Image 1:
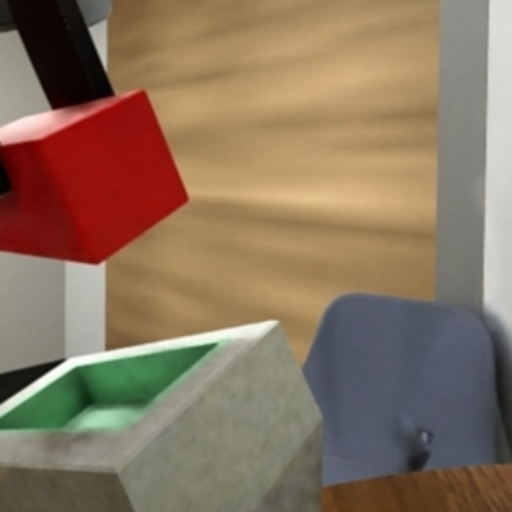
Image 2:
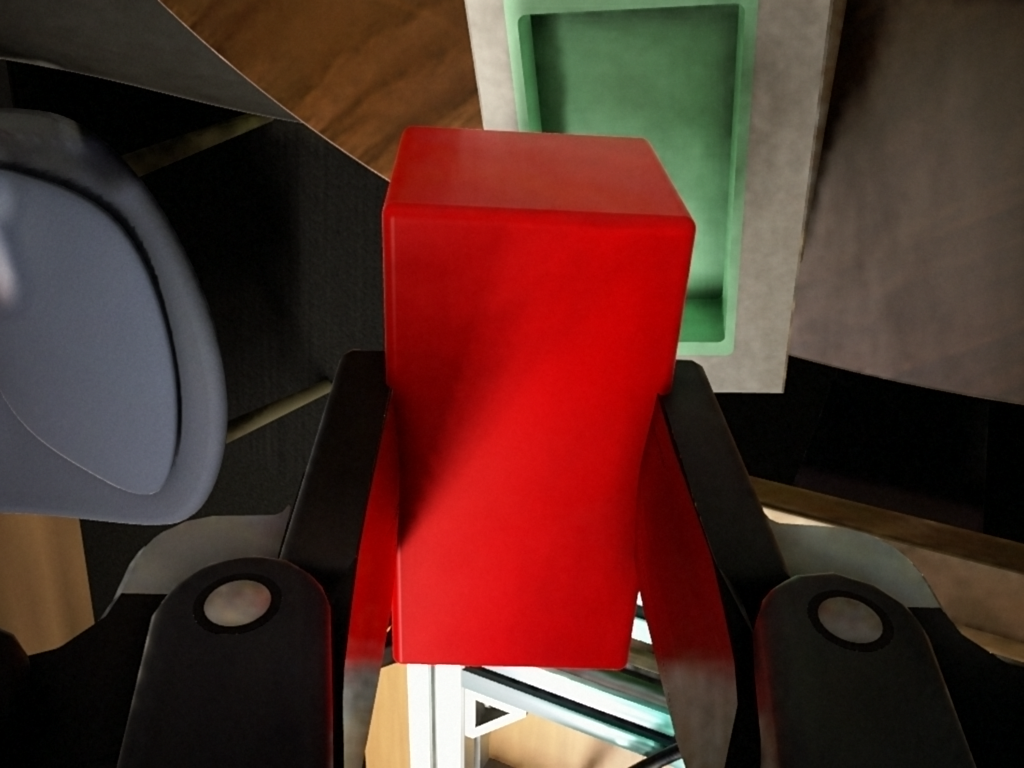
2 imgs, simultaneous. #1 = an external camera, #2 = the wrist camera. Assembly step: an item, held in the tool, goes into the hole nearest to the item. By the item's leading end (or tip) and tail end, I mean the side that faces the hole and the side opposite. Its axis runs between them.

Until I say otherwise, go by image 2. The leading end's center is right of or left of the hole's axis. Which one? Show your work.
Leading end at (515, 351), hole at (633, 199)
Gap along the axis ≈ 36.7 mm
Pushed straight in, it lands at (543, 198)
Its miss has a component of 90.0 px left
Scale that way ≈ 6.21 px/mm
Offset = 90.0 / 6.21 = 14.5 mm
Answer: left

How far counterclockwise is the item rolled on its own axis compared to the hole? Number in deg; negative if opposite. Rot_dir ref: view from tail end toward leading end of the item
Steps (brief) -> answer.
Across its leading end, its midline runs from (405, 347) to (623, 354)
Matched to the hole, that would run from (406, 361) to (624, 340)
So it's rolled about 9° clockwise
Answer: -9

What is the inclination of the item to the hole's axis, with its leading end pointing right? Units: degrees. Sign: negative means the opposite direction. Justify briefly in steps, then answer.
Leading end at (515, 351)
20 mm back along its center line: (519, 433)
If it were straight, that would be at (494, 464)
The difference has a component of 22.4 px right
At about 8.52 px/mm, that's 22.4 / 8.52 = 2.6 mm
Its tail end leans asin(2.6 / 20) = 7° that way, so its leading end points left
Answer: -7

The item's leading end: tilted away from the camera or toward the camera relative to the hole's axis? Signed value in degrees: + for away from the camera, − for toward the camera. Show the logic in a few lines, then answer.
Leading end at (515, 351)
20 mm back along its center line: (519, 433)
If it were straight, that would be at (494, 464)
The difference has a component of 28.4 px toward the camera
At about 5.58 px/mm, that's 28.4 / 5.58 = 5.1 mm
Its tail end leans asin(5.1 / 20) = 15° that way, so its leading end points away from the camera
Answer: 15

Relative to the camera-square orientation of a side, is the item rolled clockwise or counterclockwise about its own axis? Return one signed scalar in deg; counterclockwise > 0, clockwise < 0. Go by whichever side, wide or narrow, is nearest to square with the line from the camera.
-5
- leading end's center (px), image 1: (77, 228)
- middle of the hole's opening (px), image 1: (93, 388)
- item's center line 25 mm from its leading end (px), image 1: (35, 138)
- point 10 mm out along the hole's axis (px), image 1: (75, 351)
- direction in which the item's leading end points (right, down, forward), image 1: [0.34, 0.89, 0.30]
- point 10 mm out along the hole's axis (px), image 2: (631, 236)
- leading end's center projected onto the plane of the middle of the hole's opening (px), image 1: (136, 357)
